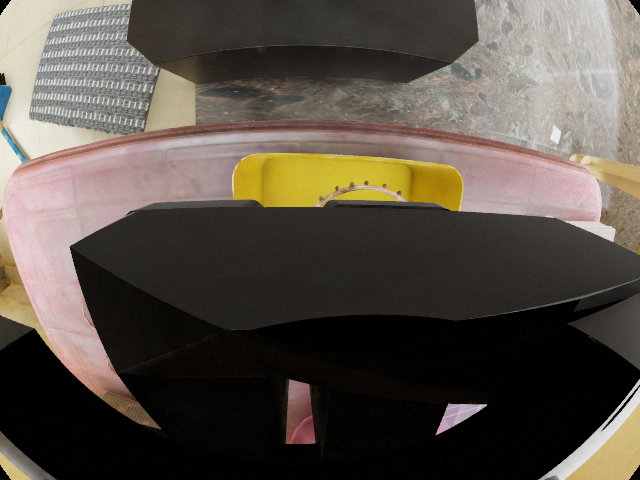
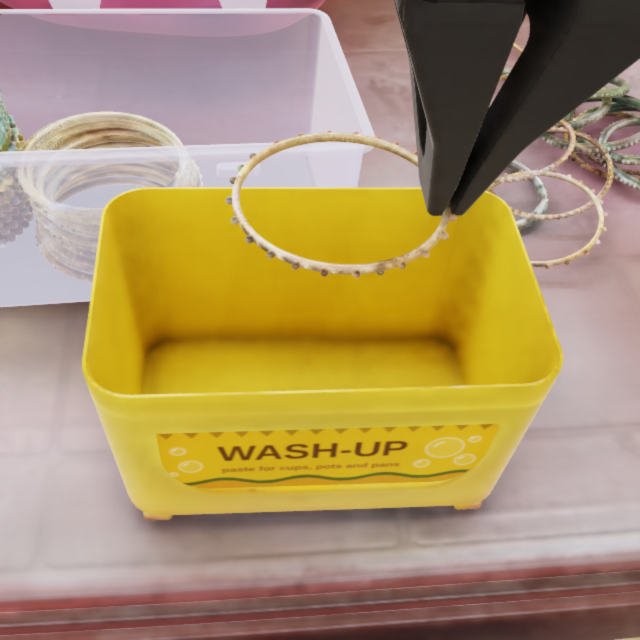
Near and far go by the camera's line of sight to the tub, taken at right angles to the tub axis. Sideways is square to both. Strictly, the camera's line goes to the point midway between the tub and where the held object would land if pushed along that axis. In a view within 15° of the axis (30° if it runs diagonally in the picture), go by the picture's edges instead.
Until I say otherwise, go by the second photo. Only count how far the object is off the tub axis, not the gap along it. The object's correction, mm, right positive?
-4 mm
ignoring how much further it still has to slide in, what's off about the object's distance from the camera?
it's too close
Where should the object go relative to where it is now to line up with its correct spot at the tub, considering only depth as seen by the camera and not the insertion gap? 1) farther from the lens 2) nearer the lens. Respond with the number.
1
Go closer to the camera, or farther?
Farther.
